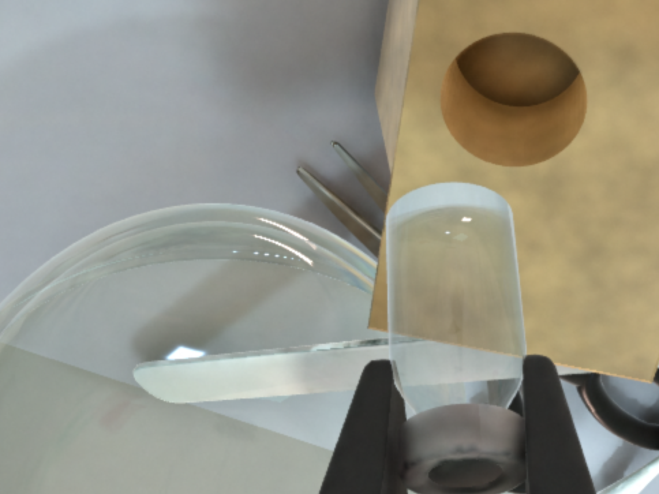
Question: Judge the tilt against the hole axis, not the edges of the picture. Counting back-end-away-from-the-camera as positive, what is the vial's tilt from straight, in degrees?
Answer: 21 degrees
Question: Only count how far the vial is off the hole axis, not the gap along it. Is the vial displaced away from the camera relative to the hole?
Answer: Yes
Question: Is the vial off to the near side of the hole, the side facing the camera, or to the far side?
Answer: far
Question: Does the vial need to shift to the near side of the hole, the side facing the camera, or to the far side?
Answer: near
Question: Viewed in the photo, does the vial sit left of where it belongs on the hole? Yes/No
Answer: Yes
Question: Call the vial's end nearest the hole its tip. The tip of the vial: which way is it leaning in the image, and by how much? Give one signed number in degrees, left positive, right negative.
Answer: 11°
